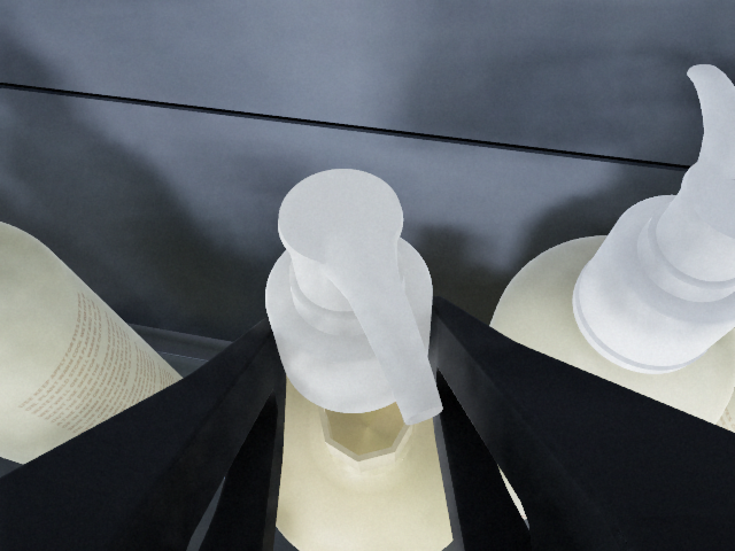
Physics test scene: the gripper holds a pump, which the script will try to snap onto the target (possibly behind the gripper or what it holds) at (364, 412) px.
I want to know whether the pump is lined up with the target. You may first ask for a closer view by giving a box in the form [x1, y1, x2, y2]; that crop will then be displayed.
[100, 120, 520, 540]
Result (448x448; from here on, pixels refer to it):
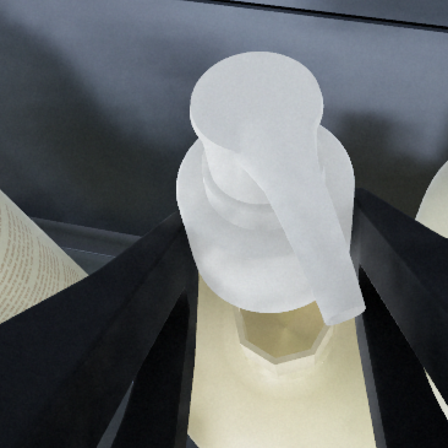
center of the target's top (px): (282, 311)
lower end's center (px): (271, 237)
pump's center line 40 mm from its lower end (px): (255, 97)
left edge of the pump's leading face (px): (193, 250)
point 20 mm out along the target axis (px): (278, 287)
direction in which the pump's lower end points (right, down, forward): [0.04, 0.56, 0.83]

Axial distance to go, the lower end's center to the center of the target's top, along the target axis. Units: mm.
Can't tell exactly when looking along the axis: probably 27 to 44 mm. A side view would settle it.
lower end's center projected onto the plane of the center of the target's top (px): (280, 292)
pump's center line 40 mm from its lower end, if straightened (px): (253, 127)

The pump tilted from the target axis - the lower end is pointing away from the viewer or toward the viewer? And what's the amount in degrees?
toward, 7 degrees

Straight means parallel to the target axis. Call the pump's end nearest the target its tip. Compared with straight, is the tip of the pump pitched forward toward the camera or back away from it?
The tip is pitched forward toward the camera.

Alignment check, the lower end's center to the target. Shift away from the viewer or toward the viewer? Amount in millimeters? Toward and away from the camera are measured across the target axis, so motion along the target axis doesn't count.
toward, 4.7 mm

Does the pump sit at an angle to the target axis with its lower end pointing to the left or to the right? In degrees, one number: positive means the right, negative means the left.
-1

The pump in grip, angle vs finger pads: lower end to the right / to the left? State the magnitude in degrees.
right, 1 degree
